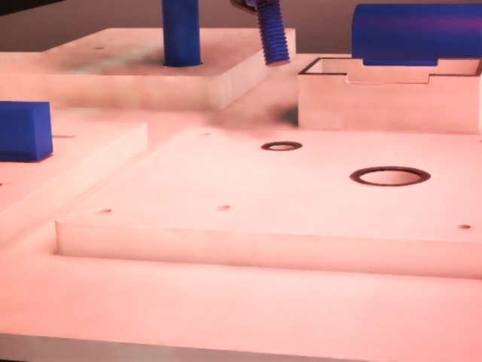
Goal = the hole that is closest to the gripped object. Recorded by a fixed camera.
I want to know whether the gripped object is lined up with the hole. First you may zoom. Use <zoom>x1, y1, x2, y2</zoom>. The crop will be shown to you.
<zoom>170, 0, 420, 250</zoom>
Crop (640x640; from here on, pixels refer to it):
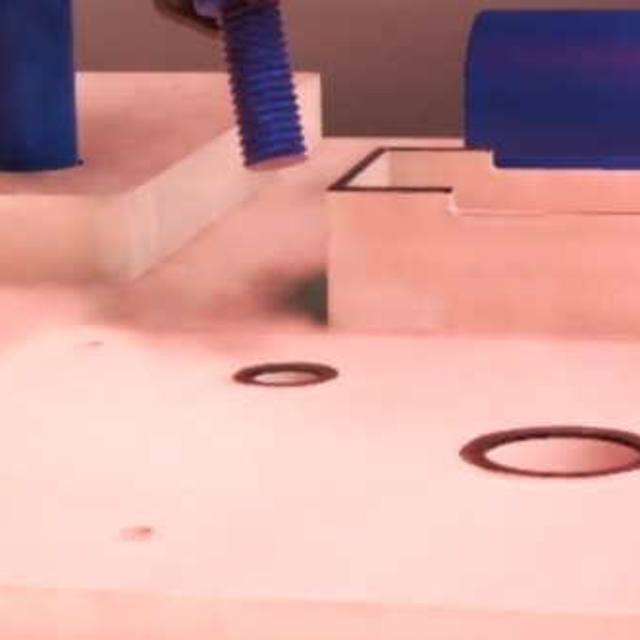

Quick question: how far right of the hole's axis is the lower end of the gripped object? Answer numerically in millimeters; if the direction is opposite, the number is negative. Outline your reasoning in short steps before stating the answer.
Leading end at (276, 163), hole at (285, 374)
Gap along the axis ≈ 25.4 mm
Pushed straight in, it lands at (281, 370)
Its miss has a component of 4.4 px left
Scale that way ≈ 8.19 px/mm
Offset = 4.4 / 8.19 = 0.5 mm
Answer: -0.5

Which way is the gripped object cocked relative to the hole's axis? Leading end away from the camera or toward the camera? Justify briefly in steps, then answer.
If it were straight, the gripped object would be seen about 81° from end-on
It's seen about 100° from end-on
Its top leans 100 - 81 = 19° away from the camera, so its leading end points toward the camera
Answer: Toward
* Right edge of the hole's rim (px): (322, 373)
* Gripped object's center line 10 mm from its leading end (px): (261, 83)
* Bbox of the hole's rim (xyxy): [249, 366, 321, 382]
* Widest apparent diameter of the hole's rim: 72 px
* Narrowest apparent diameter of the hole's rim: 17 px
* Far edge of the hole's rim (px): (285, 366)
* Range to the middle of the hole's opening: 34.9 cm
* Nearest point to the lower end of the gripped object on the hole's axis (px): (280, 167)
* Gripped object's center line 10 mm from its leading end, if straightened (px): (274, 80)
